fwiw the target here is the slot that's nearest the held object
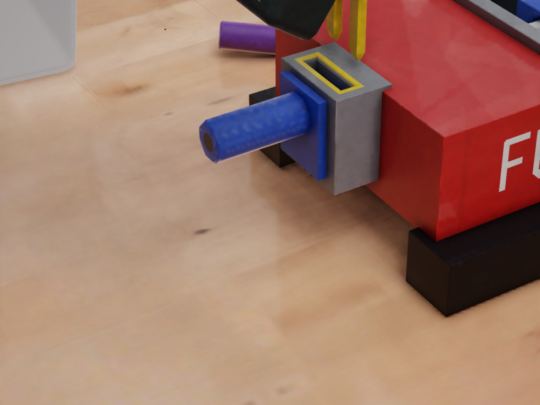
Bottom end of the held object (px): x=345, y=48
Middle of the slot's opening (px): x=328, y=72
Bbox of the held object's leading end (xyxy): [328, 35, 362, 61]
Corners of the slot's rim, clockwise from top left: x=303, y=60, x=316, y=56, x=355, y=85, x=341, y=89
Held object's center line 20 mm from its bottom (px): x=346, y=4
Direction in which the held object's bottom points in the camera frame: [0.01, 0.82, 0.57]
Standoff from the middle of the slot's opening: 3.4 mm
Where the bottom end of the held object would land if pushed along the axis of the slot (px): x=345, y=55
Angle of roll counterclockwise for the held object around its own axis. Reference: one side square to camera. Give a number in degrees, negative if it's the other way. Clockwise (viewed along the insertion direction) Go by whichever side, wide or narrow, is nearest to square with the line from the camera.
+30
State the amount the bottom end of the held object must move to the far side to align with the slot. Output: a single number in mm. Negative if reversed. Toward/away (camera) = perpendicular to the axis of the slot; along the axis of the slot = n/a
-14.7
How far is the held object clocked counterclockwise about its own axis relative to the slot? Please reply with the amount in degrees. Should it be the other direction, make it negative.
-4
